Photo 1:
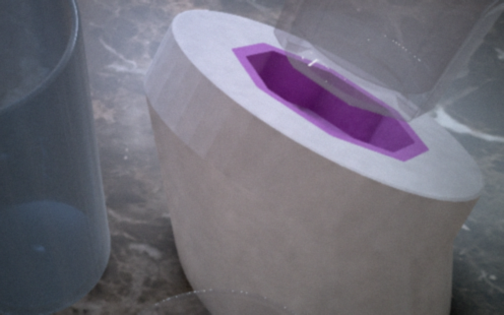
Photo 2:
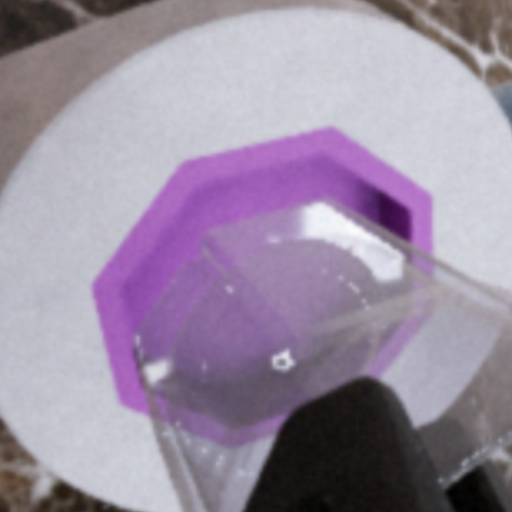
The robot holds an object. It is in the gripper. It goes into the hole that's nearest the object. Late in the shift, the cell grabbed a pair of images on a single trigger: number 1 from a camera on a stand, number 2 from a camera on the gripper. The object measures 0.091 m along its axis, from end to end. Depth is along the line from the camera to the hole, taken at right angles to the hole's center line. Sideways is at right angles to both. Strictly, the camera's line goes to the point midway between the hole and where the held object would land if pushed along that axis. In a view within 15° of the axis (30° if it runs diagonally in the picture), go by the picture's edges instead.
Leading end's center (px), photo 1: [352, 72]
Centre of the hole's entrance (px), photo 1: [331, 99]
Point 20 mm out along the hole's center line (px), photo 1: [356, 54]
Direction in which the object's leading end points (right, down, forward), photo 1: [-0.43, 0.81, 0.40]
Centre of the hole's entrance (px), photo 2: [276, 301]
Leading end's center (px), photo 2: [282, 342]
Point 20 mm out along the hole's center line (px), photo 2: [310, 351]
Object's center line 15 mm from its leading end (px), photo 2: [313, 377]
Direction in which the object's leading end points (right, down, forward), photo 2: [-0.44, -0.24, 0.87]
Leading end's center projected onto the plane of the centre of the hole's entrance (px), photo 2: [263, 312]
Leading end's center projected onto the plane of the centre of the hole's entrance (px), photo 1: [336, 100]

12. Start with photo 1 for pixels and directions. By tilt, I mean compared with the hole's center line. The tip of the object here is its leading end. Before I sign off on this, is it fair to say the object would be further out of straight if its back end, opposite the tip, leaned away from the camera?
No

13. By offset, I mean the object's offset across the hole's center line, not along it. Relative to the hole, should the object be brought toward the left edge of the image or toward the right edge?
It should be brought toward the left edge.

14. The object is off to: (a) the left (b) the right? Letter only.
b

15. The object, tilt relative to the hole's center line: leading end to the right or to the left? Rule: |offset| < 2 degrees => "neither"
neither

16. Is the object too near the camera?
No

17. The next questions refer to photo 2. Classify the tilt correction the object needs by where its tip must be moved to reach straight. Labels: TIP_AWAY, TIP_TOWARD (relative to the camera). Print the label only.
TIP_TOWARD
